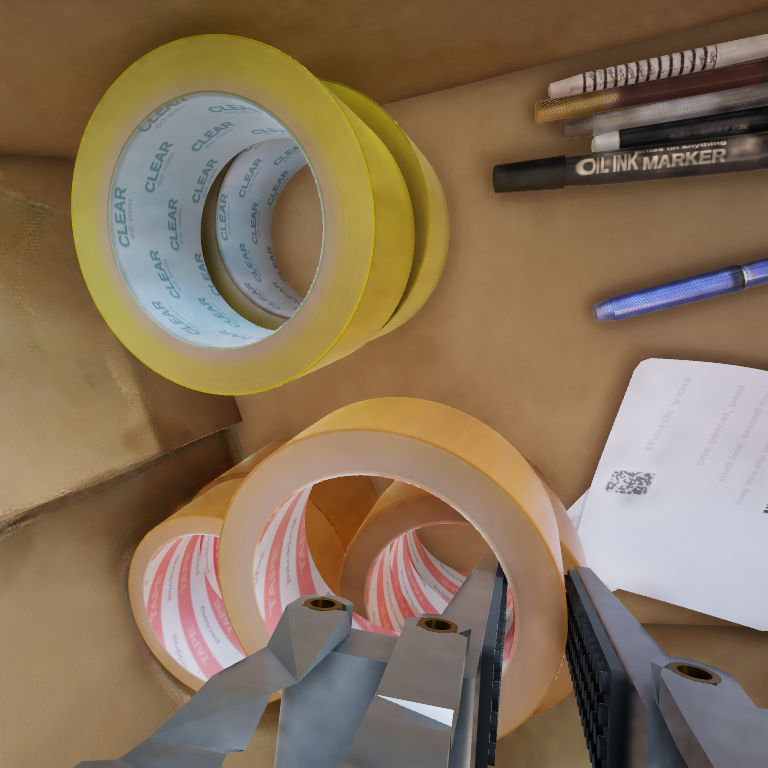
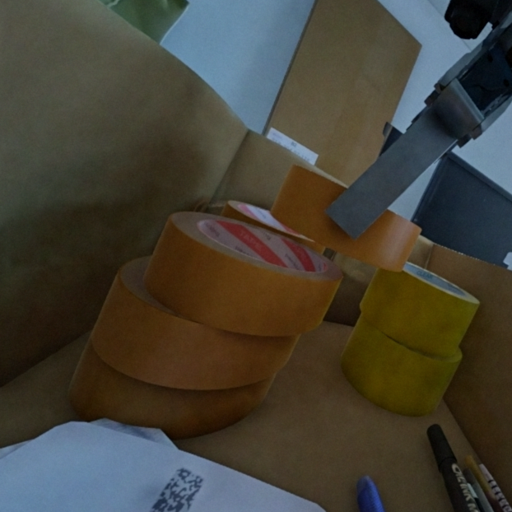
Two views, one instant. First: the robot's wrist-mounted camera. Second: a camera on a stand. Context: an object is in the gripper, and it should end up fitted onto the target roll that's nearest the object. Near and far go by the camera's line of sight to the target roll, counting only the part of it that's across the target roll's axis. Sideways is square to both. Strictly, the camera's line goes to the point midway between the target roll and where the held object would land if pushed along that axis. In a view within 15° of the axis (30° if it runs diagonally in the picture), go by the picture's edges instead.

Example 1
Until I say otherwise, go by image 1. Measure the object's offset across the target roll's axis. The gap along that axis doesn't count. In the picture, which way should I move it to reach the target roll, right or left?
right
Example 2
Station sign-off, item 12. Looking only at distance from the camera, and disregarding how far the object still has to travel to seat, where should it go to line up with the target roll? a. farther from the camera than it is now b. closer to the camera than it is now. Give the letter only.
a
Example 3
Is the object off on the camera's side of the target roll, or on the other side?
the camera's side
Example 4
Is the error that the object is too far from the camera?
No
